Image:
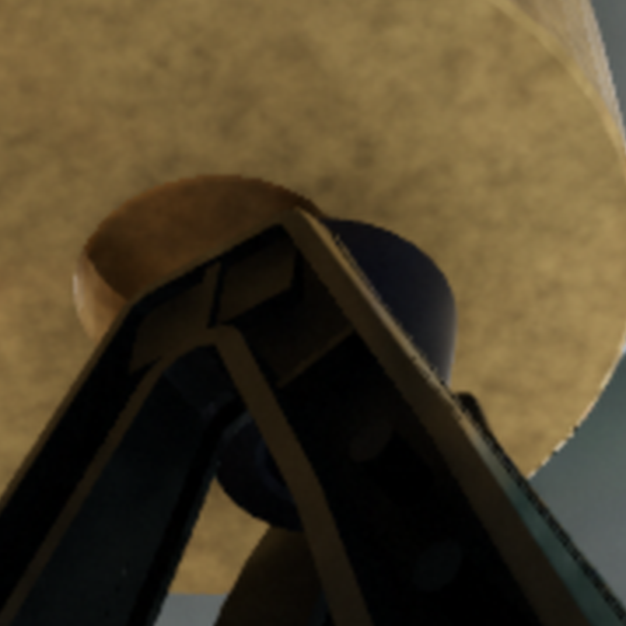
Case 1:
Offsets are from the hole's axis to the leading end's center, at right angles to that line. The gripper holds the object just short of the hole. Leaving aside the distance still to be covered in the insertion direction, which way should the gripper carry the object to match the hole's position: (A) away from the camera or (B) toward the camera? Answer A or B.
A
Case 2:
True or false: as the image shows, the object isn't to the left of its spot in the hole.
True
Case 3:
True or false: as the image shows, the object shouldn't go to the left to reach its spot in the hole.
False
